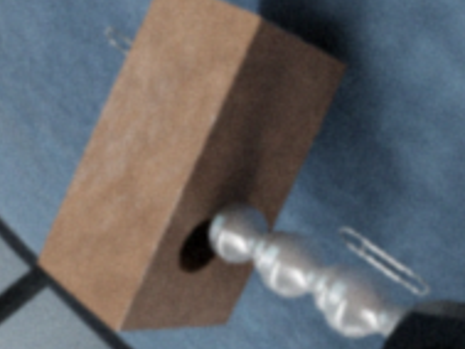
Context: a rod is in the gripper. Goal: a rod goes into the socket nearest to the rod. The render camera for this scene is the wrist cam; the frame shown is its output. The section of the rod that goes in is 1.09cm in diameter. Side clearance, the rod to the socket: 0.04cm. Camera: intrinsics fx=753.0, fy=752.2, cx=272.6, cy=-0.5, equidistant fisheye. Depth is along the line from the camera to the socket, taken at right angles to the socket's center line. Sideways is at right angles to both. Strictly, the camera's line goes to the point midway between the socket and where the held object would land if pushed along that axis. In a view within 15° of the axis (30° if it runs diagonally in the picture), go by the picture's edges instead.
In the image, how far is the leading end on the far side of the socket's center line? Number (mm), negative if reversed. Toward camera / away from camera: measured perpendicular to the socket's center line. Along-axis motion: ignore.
1.8
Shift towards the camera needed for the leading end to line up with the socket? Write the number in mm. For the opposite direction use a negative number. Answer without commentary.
1.8
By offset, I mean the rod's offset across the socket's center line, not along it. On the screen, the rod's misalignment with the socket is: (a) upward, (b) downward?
(a) upward
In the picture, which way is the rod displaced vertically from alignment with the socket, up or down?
Up
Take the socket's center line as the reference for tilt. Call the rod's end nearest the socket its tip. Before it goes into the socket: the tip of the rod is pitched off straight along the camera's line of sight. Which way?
Away from the lens
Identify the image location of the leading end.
(231, 229)
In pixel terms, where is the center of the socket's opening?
(201, 245)
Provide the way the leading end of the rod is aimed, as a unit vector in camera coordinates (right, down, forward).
[-0.60, -0.09, 0.79]
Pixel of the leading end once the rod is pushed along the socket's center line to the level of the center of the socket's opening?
(222, 223)
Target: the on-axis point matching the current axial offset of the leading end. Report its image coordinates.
(210, 251)
